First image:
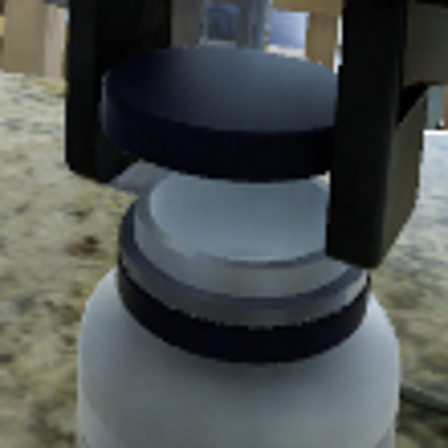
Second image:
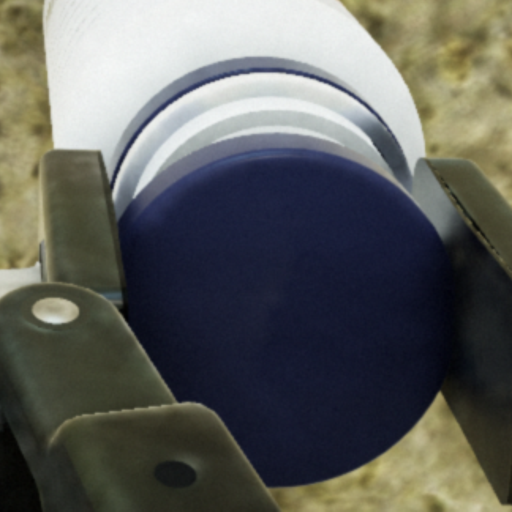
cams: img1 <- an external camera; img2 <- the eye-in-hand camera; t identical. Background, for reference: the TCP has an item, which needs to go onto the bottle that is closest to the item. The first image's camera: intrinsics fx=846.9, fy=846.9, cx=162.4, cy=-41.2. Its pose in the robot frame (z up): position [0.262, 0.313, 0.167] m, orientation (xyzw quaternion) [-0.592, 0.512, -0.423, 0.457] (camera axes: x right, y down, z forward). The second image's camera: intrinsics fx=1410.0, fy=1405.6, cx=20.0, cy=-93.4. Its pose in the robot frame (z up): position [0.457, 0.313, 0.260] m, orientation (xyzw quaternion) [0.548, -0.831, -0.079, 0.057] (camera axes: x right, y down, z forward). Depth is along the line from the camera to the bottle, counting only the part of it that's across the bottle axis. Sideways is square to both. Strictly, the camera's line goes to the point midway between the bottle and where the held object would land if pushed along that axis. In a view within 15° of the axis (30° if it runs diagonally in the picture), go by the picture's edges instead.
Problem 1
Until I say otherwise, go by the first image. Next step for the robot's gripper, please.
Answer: Tilt the item's rear end 2° to the near side, pivoting on its leading end. Move the item 3 mm right. Then push it straight on.
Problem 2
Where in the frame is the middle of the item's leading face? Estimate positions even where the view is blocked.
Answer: [231, 124]
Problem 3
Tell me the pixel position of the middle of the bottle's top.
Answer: [245, 206]
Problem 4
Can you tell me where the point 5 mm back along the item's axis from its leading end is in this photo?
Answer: [233, 92]
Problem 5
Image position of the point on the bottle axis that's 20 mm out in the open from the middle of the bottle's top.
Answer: [252, 81]
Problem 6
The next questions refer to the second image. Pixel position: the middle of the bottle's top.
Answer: [271, 240]
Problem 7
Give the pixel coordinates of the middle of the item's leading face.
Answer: [269, 298]
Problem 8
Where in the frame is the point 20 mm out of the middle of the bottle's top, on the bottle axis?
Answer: [306, 321]
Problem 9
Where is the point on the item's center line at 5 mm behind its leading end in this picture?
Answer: [278, 318]
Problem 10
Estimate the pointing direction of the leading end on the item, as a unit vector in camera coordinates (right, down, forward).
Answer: [-0.01, -0.15, 0.99]
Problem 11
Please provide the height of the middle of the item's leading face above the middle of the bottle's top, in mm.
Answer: 13
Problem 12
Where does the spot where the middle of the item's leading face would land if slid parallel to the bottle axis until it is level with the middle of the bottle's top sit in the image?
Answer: [249, 248]
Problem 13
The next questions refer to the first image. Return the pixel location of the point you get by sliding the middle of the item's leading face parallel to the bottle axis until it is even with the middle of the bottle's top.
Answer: [226, 204]
